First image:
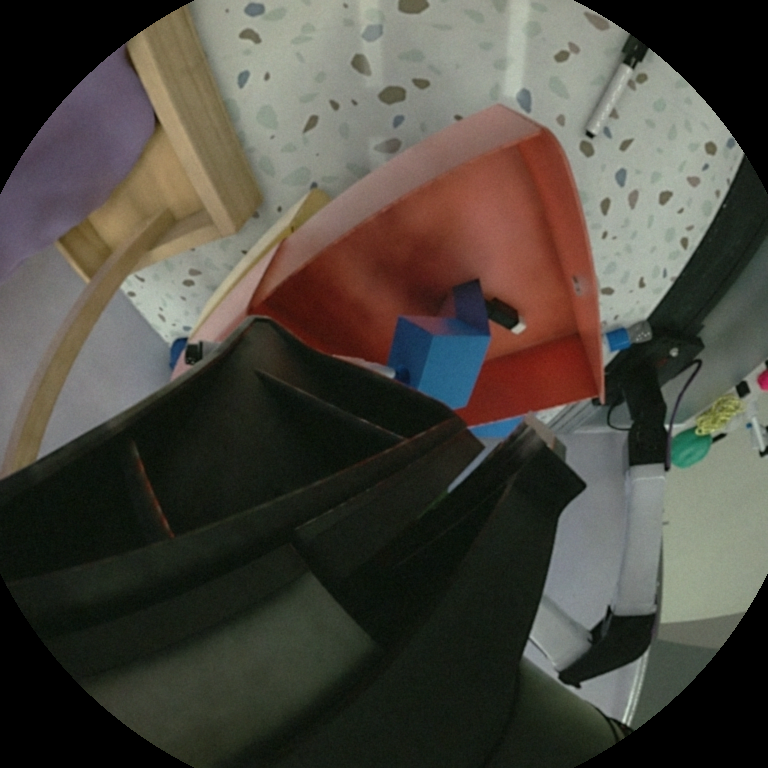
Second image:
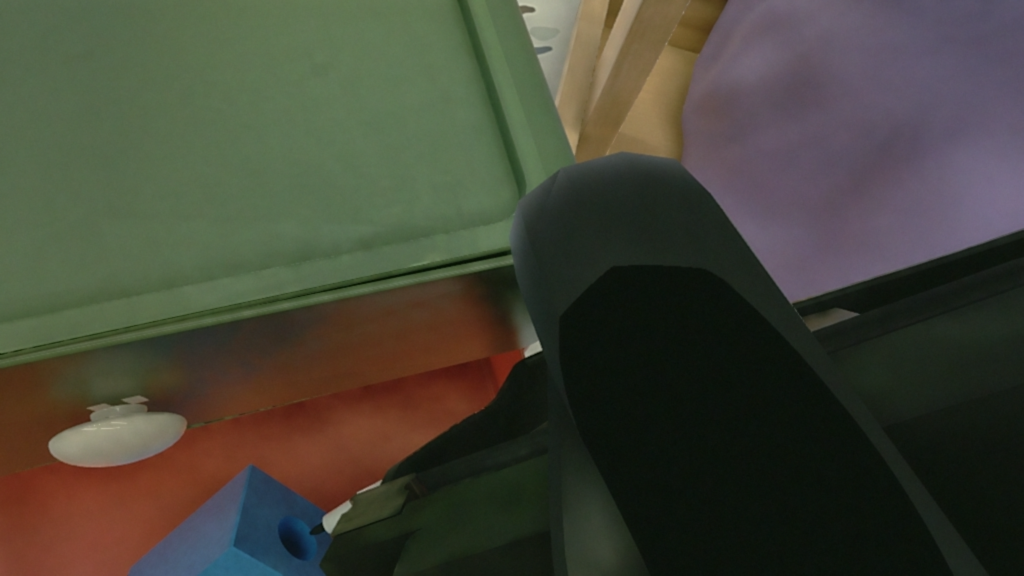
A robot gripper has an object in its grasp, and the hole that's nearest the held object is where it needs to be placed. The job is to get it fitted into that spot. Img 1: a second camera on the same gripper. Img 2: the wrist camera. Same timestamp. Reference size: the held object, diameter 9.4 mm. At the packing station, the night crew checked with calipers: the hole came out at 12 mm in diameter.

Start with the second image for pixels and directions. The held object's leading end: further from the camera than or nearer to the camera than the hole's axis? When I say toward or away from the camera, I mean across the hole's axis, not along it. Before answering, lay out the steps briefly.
The second image: leading end at (310, 533), hole at (297, 538)
The first image: leading end at (398, 373), hole at (402, 377)
Let g be the gap along the axis, d the offset away from the second image's camera, and s the offset downward in the second image
s ≈ 1.1 mm
In the second image it looks 2.7 mm out along the axis: 0.83 g + 0.55 d = 2.7
In the first image it looks -1.9 mm across the axis (down is positive): -0.9 d - 0.44 s = -1.9
Solving: g = 2.2 mm, d = 1.6 mm
Final answer: Further
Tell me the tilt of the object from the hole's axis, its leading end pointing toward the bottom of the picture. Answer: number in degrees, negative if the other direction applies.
-13
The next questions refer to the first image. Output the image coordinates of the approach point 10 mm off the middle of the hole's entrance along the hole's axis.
(385, 379)
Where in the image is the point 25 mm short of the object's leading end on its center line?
(358, 369)
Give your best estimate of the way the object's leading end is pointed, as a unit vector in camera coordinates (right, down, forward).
[0.71, 0.04, 0.70]
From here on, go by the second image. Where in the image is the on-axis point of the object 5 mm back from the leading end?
(328, 524)
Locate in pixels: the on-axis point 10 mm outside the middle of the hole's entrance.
(328, 512)
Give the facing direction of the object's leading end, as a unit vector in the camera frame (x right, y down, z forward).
[-0.88, 0.46, 0.07]
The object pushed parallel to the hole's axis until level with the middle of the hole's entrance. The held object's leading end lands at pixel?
(303, 539)
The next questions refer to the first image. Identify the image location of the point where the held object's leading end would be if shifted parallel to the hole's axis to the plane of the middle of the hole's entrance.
(402, 373)
